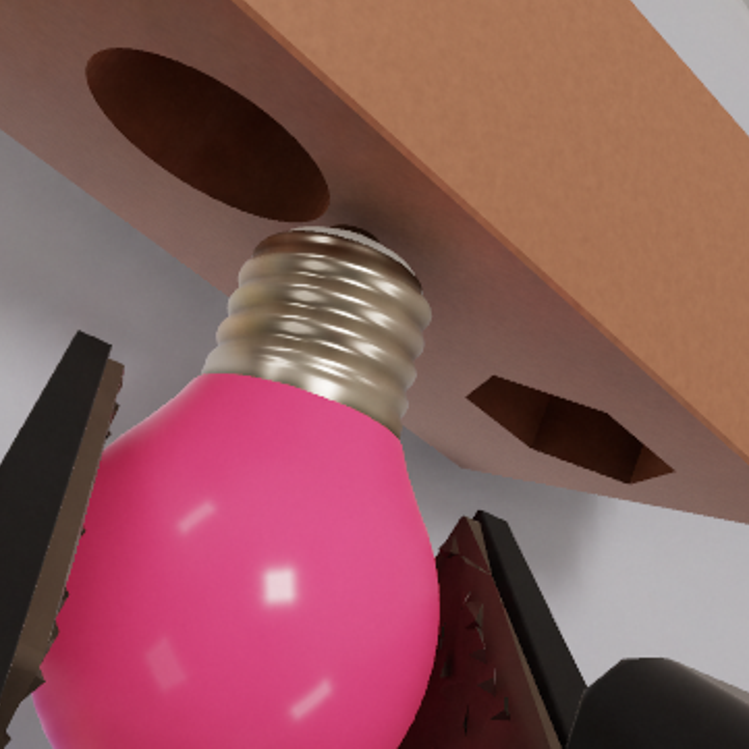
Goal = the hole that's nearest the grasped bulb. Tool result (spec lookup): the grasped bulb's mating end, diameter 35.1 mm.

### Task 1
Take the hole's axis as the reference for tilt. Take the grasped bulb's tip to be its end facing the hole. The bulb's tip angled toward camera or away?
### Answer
away

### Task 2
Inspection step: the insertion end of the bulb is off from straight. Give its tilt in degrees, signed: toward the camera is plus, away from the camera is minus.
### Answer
-4.2°

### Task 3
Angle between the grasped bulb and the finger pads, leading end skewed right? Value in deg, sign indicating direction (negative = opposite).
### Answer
-2.0

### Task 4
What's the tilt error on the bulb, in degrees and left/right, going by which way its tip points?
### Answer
9.1° left
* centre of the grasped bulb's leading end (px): (355, 234)
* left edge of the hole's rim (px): (85, 71)
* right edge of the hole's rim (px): (325, 212)
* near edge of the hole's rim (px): (226, 85)
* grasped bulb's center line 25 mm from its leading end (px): (296, 417)
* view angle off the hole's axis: 68.2 degrees
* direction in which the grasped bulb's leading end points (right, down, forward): [0.27, -0.83, 0.49]
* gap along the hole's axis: 2.0 mm
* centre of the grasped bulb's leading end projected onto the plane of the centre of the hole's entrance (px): (362, 221)
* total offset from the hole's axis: 23.4 mm
